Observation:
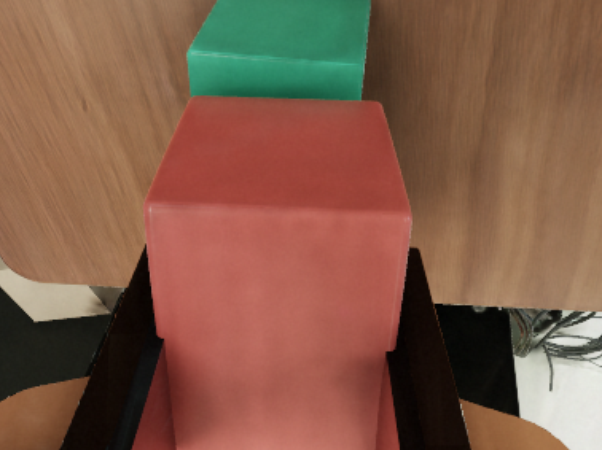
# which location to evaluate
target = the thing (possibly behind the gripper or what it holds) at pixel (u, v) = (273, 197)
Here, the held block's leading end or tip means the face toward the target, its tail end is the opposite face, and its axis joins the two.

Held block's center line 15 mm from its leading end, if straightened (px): (265, 328)
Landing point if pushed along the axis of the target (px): (291, 213)
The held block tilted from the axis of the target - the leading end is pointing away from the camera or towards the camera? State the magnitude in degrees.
11° away
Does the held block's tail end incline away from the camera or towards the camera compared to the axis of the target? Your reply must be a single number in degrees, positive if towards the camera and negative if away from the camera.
+11
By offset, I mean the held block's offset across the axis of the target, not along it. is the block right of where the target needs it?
yes
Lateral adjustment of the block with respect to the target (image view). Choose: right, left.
Left
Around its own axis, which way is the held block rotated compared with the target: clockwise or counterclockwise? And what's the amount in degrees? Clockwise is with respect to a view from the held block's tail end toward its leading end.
1° counterclockwise
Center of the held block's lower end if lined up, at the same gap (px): (262, 236)
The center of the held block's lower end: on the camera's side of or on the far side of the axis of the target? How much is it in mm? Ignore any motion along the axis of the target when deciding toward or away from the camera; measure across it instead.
2.9 mm to the far side
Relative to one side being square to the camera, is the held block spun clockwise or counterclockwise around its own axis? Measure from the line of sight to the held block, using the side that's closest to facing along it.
Counterclockwise
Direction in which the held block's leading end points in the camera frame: [0.07, -0.44, 0.90]
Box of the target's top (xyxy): [182, 49, 366, 307]
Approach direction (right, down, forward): [0.19, -0.58, 0.79]
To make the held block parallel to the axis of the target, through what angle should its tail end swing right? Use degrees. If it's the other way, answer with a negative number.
-5
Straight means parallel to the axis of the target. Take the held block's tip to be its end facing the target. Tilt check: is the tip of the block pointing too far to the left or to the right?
left
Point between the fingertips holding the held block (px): (280, 286)
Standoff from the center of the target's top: 9.7 mm
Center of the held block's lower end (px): (282, 253)
